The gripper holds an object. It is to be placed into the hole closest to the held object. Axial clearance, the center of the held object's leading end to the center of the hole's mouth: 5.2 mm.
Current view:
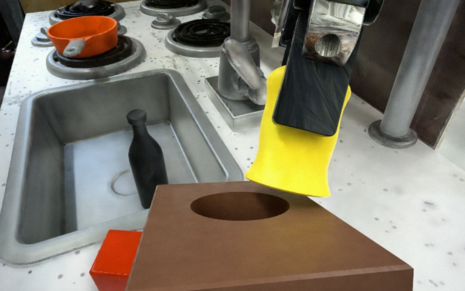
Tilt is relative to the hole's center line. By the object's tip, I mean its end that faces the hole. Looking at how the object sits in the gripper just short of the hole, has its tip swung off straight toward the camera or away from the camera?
Its tip has swung 5° toward the camera.

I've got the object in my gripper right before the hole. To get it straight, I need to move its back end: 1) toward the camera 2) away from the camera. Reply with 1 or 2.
1

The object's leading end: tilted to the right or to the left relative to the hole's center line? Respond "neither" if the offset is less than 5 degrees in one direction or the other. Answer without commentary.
left

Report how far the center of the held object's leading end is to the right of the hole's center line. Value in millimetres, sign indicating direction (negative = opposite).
18.0

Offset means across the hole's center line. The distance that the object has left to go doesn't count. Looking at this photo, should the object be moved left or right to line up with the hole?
It should be moved left.

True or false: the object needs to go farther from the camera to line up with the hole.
False

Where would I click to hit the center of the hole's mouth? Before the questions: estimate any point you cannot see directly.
(239, 204)

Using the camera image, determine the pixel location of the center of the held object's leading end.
(286, 186)

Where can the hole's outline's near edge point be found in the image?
(235, 220)

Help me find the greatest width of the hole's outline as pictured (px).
99 px

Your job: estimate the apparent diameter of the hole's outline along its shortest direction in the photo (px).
29 px

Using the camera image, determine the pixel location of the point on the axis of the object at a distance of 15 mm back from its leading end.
(294, 149)

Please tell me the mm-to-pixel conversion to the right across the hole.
2.6

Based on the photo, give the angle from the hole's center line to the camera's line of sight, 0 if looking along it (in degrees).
74 degrees

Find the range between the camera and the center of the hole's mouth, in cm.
12.5 cm

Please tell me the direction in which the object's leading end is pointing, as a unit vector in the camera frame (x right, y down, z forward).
[-0.21, 0.98, 0.03]

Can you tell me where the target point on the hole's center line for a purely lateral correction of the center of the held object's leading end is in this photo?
(239, 190)

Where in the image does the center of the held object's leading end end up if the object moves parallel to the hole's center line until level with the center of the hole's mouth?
(286, 198)
